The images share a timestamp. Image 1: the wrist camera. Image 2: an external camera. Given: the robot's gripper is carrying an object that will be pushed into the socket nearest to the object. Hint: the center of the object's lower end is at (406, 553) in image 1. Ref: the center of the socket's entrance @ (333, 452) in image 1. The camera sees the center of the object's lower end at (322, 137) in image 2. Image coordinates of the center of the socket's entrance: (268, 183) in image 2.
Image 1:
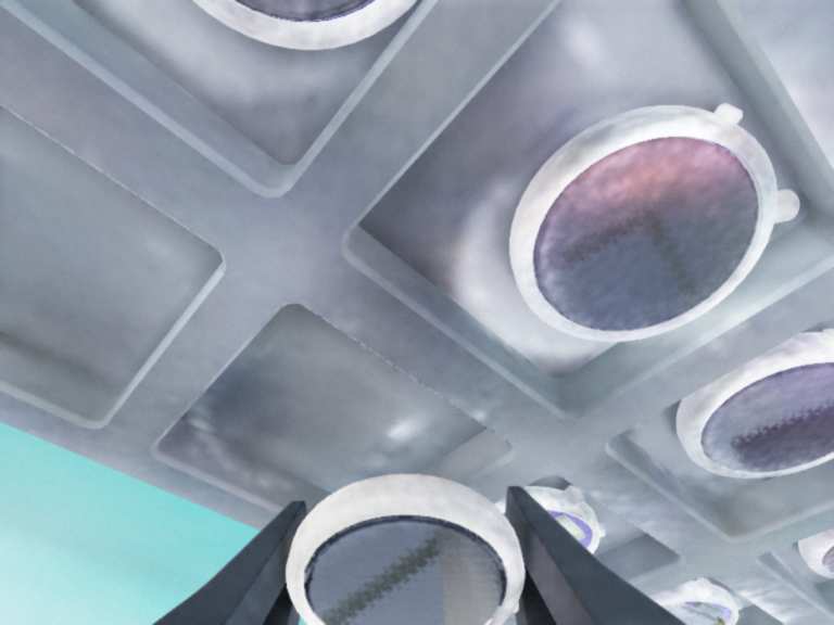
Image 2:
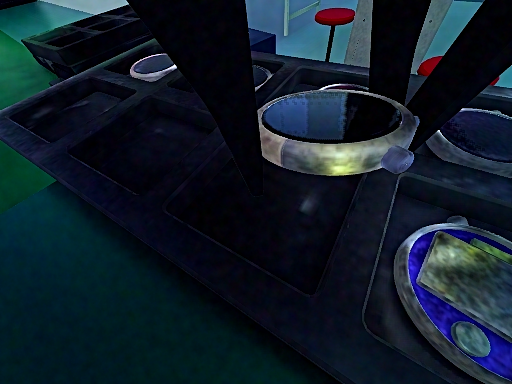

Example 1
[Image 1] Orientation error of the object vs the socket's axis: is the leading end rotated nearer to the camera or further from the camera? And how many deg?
Further, 12°
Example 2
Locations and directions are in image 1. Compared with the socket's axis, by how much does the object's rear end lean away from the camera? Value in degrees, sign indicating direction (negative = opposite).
-12
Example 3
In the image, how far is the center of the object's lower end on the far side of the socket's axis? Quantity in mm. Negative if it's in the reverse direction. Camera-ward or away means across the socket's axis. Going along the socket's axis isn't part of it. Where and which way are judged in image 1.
1
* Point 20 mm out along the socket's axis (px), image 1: (318, 534)
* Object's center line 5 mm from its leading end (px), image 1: (405, 576)
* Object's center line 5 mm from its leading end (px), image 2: (324, 121)
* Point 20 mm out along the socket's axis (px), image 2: (266, 146)
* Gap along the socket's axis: 22 mm
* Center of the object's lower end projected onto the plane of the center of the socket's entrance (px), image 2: (313, 181)
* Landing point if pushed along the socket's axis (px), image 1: (408, 461)
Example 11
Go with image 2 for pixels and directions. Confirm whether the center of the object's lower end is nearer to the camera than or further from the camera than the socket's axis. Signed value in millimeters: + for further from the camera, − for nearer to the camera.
3
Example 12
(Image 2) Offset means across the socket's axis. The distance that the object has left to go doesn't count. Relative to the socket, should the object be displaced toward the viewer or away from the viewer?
Toward the viewer
